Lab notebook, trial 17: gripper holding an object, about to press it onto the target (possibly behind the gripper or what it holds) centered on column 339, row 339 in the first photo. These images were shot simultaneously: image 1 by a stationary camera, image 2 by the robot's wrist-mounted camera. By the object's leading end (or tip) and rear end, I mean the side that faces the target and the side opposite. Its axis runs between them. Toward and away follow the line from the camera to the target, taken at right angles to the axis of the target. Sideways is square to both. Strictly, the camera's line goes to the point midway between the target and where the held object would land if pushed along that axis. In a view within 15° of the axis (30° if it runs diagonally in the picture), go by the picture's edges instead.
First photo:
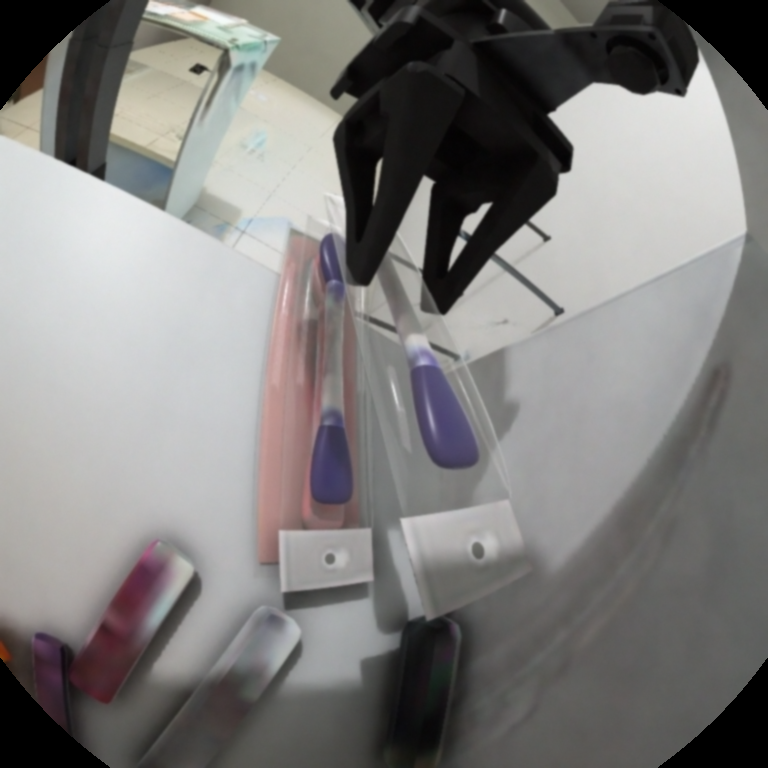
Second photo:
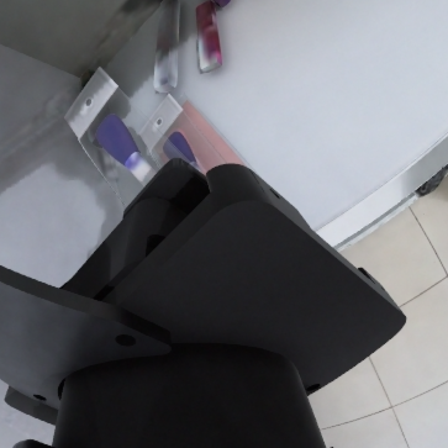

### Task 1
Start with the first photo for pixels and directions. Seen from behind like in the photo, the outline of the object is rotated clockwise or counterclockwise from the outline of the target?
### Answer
counterclockwise

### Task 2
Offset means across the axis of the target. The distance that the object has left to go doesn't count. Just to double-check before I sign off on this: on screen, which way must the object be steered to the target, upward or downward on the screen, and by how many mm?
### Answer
Upward, 8.6 mm

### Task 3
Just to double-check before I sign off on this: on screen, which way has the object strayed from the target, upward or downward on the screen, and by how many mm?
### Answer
Downward, 8.6 mm

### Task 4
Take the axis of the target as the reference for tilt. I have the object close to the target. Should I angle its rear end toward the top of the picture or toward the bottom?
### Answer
Bottom

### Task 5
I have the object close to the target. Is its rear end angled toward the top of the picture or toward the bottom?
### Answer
Top

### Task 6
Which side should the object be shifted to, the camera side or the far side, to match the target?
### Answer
The far side, 6.2 mm.

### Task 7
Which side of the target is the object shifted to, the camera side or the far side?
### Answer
The camera side, 6.2 mm.

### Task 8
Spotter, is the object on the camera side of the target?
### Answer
Yes
